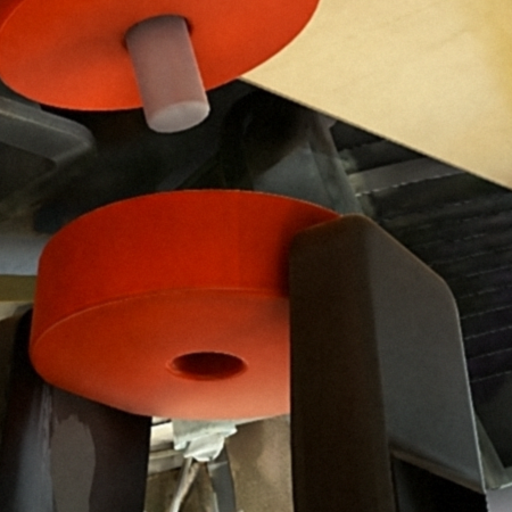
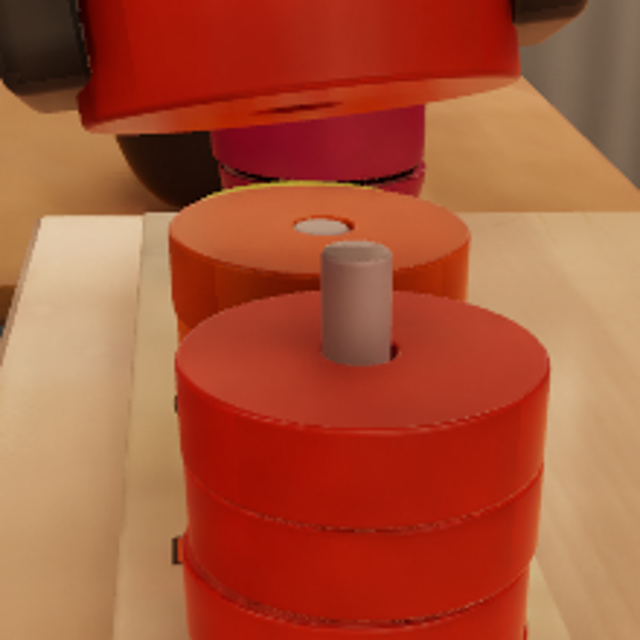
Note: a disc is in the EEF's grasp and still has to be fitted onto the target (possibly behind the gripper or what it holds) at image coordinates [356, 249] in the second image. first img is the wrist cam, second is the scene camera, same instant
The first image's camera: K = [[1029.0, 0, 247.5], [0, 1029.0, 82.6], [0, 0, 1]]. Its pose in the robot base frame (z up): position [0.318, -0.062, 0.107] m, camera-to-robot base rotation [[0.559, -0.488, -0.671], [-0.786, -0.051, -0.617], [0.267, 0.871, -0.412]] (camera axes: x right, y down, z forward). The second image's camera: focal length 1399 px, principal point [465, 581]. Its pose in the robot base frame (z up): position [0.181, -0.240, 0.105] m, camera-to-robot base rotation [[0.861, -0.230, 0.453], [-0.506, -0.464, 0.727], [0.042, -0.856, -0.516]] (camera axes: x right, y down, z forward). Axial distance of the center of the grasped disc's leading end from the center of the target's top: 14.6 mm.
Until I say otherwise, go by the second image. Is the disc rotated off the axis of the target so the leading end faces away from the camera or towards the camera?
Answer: Towards
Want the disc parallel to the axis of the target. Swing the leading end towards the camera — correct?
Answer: No
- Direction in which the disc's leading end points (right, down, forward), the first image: [-0.01, -0.82, 0.58]
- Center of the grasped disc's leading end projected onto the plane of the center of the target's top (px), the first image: [180, 150]
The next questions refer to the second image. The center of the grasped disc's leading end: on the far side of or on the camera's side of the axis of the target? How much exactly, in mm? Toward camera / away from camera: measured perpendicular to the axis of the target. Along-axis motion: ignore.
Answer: 7.4 mm to the camera's side
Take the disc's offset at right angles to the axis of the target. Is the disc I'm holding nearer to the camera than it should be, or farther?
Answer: It's nearer than it should be.
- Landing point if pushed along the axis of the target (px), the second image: [307, 274]
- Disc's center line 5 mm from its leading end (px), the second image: [296, 45]
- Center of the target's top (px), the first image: [179, 119]
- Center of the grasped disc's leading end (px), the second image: [304, 108]
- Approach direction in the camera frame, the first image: [-0.27, -0.87, 0.41]
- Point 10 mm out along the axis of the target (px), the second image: [356, 142]
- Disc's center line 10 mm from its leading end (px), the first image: [212, 362]
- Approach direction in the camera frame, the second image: [-0.04, 0.86, 0.52]
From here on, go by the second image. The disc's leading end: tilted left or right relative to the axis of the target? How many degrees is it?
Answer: 8 degrees right
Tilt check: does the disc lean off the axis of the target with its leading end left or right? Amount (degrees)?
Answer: 8 degrees right
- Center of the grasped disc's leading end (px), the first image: [213, 272]
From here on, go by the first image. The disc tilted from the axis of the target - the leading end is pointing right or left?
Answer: Right
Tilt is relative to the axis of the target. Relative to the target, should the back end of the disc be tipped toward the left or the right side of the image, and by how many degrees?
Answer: Toward the right side, 14 degrees
